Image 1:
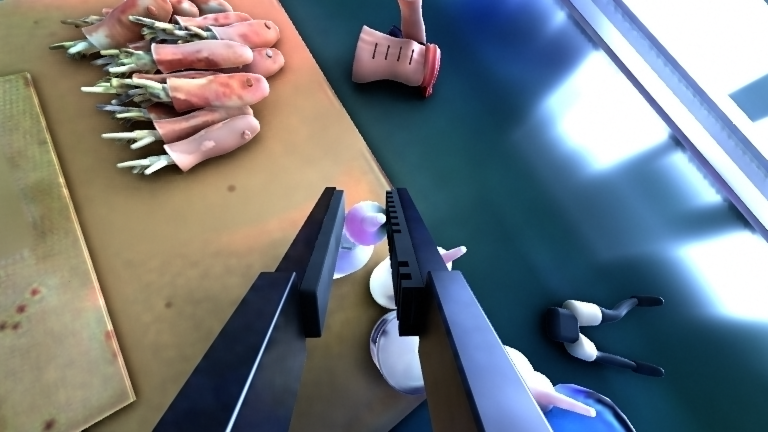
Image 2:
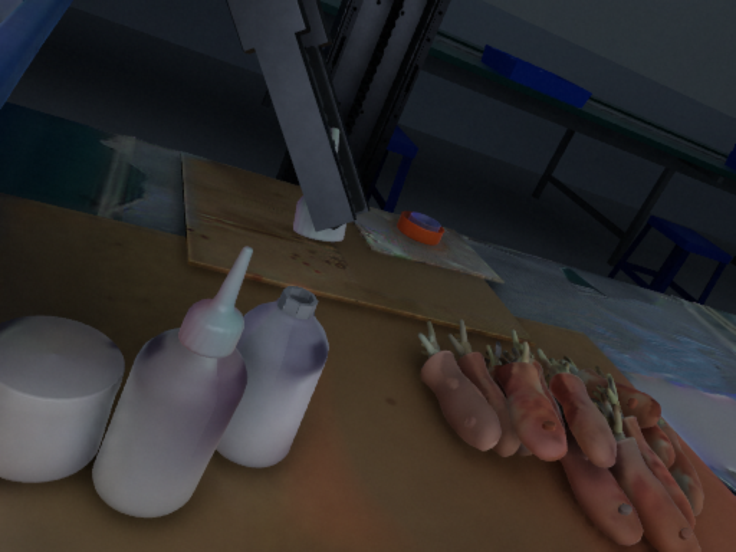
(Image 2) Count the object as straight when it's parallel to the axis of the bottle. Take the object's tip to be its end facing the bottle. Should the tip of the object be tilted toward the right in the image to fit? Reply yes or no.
no
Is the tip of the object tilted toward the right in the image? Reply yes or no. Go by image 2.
yes
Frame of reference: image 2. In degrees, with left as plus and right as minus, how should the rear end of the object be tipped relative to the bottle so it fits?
-12°
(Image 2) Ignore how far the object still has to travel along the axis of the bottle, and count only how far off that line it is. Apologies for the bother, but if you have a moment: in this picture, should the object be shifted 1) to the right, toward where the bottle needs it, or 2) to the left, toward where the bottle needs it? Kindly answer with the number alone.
1
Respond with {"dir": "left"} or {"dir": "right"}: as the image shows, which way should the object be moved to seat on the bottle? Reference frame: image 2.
{"dir": "right"}
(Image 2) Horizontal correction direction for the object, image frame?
right
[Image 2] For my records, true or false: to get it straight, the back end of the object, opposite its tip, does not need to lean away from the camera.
True
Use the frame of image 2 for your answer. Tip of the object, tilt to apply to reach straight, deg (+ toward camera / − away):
-2°
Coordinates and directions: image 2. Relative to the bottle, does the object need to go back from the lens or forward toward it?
Back from the lens, 4.2 mm.
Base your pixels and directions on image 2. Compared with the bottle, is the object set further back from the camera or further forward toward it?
Further forward
